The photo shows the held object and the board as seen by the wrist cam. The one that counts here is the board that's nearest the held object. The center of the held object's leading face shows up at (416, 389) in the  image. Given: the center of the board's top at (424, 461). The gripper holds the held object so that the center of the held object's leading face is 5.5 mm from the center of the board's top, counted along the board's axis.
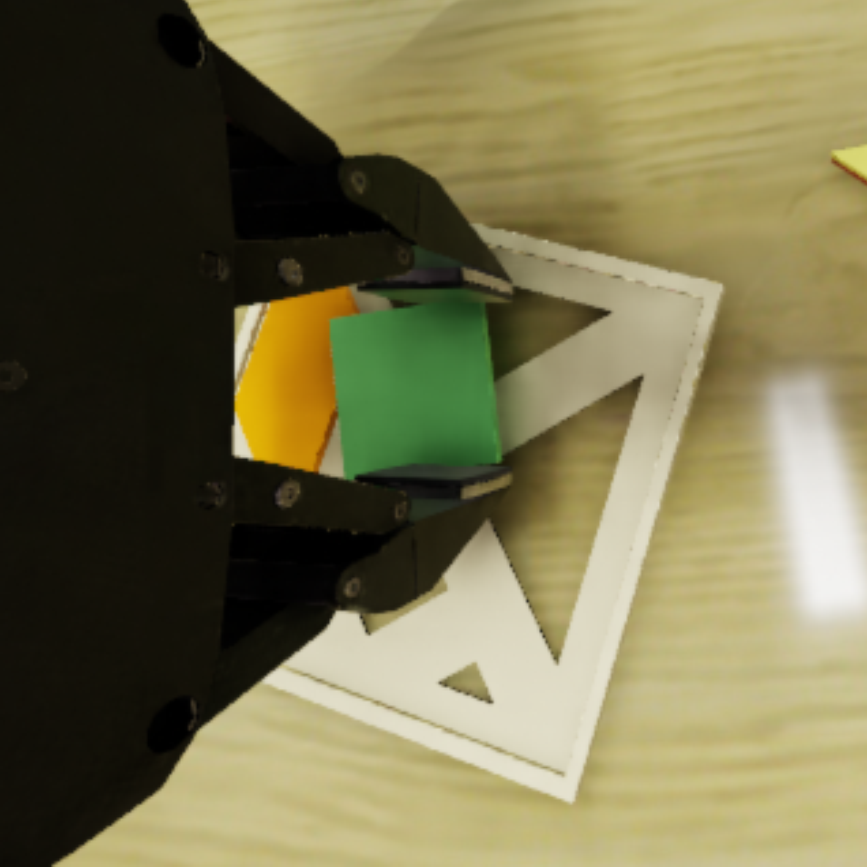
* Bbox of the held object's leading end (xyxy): [335, 297, 502, 479]
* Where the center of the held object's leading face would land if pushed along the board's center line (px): (430, 391)

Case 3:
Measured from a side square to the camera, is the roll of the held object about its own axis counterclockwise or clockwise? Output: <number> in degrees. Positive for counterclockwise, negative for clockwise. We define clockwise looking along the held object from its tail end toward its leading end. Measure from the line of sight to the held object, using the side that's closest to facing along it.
7

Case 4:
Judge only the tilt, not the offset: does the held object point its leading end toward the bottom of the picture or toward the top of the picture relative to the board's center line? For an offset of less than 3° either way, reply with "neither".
Up

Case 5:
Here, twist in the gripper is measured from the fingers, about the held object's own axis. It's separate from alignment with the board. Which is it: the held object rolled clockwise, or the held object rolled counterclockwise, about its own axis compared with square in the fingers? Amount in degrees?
8° counterclockwise

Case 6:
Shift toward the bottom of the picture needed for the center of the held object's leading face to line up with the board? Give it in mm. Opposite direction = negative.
18.7

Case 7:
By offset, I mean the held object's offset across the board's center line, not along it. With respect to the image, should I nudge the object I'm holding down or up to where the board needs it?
down

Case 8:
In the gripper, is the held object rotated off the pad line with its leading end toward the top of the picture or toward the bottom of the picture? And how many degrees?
Hard to tell from this view: somewhere between 30° up and 45° down. A closer look or another angle would help.

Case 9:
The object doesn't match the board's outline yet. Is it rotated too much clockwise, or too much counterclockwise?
It's rotated too much counterclockwise.

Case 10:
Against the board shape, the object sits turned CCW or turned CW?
CCW
